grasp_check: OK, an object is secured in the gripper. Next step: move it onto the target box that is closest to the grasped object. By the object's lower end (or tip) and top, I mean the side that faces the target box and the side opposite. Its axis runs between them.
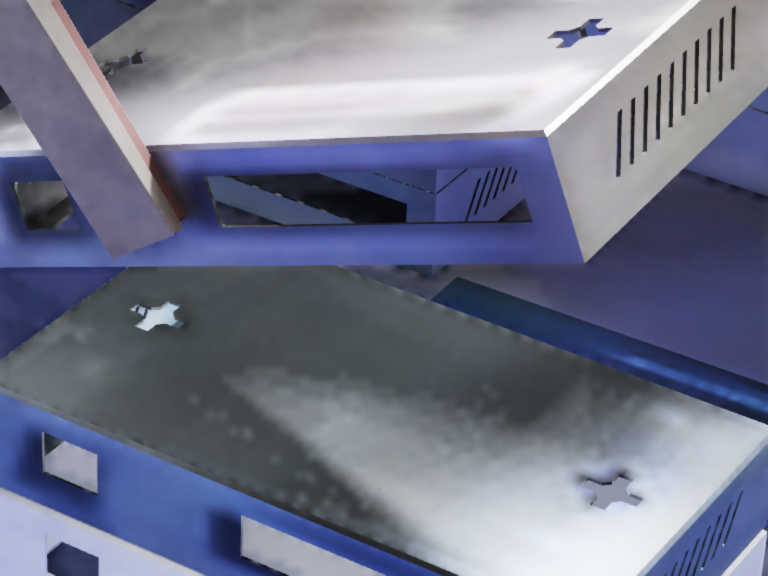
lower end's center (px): x=374, y=166
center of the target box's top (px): x=374, y=402
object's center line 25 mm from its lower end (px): x=341, y=62
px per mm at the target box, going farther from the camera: 2.4
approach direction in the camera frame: [-0.04, 0.85, 0.53]
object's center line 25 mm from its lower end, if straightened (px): x=379, y=65
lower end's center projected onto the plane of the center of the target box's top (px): x=363, y=416
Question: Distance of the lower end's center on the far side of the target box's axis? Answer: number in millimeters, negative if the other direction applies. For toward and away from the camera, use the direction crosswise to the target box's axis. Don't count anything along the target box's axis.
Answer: -6.1
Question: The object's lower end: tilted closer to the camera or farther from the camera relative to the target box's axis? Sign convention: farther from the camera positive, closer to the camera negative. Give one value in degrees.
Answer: -9
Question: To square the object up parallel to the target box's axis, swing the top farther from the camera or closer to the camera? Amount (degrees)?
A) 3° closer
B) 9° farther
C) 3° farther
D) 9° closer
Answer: D
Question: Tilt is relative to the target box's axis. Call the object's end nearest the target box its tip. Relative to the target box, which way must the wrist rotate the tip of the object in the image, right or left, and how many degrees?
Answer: Left, 19 degrees
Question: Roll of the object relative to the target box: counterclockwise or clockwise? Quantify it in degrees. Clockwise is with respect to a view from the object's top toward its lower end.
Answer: clockwise, 1°
